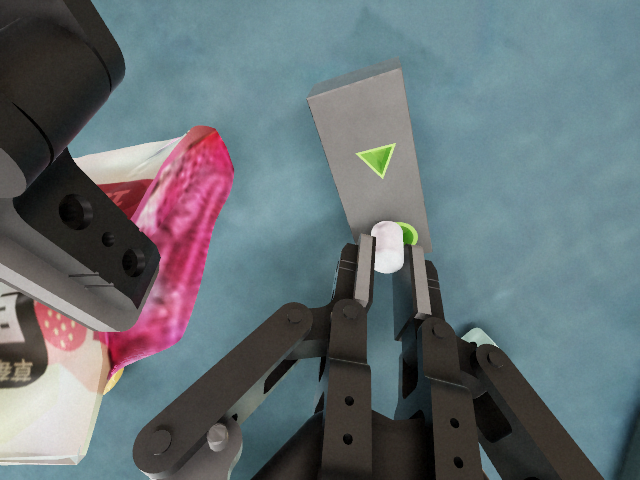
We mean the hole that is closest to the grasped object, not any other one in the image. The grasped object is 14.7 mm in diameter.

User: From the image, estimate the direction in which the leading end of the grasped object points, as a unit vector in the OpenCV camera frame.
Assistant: [0.16, -0.67, 0.73]
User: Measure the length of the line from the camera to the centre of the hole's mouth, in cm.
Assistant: 16.7 cm
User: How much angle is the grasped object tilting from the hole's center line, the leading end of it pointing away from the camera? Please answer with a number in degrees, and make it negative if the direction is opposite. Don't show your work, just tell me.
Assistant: -3.8
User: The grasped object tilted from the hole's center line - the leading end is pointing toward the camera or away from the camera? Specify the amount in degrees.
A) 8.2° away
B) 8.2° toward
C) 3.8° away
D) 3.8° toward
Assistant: D
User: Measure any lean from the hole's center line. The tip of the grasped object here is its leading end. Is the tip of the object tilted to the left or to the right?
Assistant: The tip is tilted to the right.
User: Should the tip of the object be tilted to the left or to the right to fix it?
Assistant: The tip should be tilted to the left.
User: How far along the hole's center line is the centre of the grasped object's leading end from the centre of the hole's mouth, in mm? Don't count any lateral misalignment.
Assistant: 2.0 mm
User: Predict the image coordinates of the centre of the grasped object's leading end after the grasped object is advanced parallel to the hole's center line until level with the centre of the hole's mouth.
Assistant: [386, 229]
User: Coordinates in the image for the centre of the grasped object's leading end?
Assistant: [386, 231]
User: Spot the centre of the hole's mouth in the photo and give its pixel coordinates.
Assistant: [397, 238]
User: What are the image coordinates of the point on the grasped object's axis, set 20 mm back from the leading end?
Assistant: [386, 261]
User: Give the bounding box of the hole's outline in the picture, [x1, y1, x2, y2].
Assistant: [381, 225, 413, 250]
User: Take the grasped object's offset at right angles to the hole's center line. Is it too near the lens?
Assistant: Yes
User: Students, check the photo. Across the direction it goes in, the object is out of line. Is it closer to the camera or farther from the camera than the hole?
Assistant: Closer
